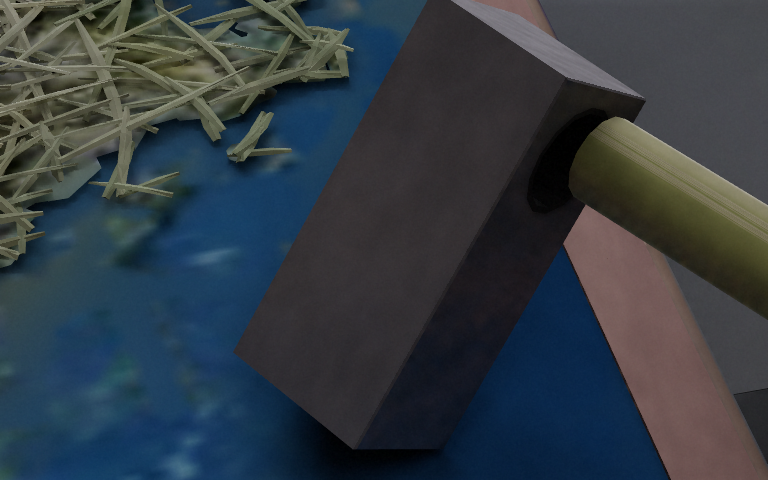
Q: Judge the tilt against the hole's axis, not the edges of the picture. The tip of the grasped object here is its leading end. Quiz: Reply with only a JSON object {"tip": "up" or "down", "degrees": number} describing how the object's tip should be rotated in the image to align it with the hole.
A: {"tip": "up", "degrees": 2}
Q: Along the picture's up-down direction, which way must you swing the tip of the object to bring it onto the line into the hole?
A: Upward
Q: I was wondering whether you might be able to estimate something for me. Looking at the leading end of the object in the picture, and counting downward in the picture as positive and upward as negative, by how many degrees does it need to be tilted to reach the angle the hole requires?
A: -2°
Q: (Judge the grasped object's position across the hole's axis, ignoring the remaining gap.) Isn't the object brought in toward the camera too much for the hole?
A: No
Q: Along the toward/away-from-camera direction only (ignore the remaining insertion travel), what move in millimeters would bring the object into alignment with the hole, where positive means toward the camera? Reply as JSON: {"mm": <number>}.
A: {"mm": 4.4}
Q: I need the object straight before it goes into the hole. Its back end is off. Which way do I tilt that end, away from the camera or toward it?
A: Away from the camera.
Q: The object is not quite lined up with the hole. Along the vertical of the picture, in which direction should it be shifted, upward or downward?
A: Downward
